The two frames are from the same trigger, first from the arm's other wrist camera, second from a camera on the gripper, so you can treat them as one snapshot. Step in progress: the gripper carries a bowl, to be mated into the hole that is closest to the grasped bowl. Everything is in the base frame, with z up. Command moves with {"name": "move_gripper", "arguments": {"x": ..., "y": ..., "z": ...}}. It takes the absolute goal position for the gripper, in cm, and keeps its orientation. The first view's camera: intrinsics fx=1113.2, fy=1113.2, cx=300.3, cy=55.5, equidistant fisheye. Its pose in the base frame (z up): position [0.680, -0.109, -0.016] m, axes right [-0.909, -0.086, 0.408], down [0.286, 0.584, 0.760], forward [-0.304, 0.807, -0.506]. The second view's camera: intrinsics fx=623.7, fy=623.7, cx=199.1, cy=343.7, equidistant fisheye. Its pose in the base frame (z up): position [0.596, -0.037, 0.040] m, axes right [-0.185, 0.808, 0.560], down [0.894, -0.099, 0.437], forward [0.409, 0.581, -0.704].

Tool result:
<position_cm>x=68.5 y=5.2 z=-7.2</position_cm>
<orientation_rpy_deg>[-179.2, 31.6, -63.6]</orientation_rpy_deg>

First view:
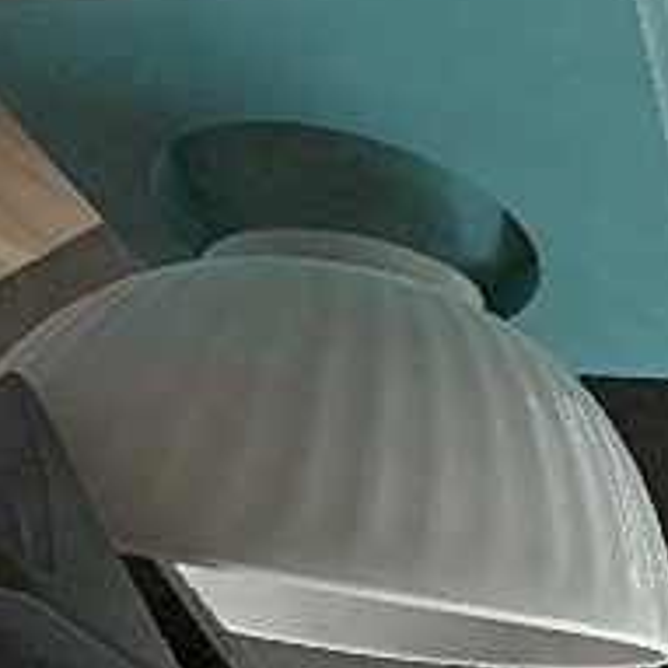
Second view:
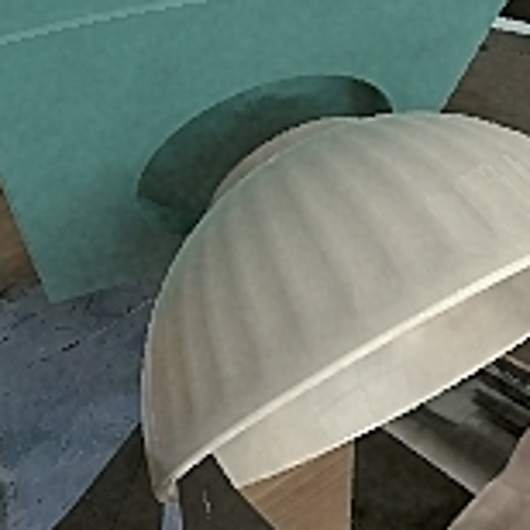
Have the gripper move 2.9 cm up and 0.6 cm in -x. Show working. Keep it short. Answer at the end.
Now at x=68.5 y=5.2 z=-7.2
Move by x=-0.6 y=0.0 z=2.9
x: 68.5 - 0.6 = 67.9
y: 5.2 + 0.0 = 5.2
z: -7.2 + 2.9 = -4.3
Final answer: {"name": "move_gripper", "arguments": {"x": 67.9, "y": 5.2, "z": -4.3}}
